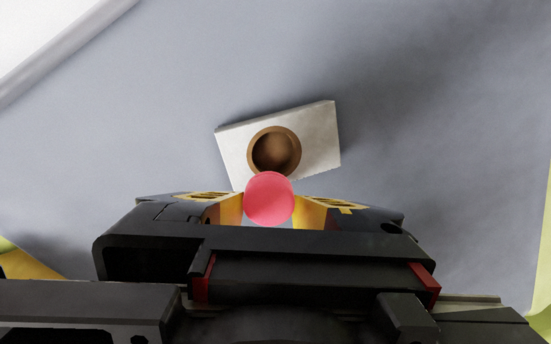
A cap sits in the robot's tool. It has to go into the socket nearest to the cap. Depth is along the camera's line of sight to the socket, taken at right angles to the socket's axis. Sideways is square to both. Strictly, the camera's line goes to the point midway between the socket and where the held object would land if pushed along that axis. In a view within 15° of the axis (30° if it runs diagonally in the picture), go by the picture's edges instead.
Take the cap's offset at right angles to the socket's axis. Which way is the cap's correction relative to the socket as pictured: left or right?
Right

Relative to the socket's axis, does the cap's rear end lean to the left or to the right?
left

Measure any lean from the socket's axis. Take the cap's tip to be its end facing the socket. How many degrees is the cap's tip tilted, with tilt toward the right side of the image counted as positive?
12.1°

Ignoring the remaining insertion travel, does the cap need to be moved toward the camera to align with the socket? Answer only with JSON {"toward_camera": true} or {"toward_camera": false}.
{"toward_camera": true}
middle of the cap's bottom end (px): [269, 192]
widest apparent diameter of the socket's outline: 47 px
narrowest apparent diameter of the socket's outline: 43 px
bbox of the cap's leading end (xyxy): [245, 170, 293, 212]
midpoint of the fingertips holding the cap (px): [268, 203]
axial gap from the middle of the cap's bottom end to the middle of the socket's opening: 16.0 mm
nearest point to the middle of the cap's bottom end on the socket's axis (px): [280, 161]
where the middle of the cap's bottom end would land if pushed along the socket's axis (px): [264, 182]
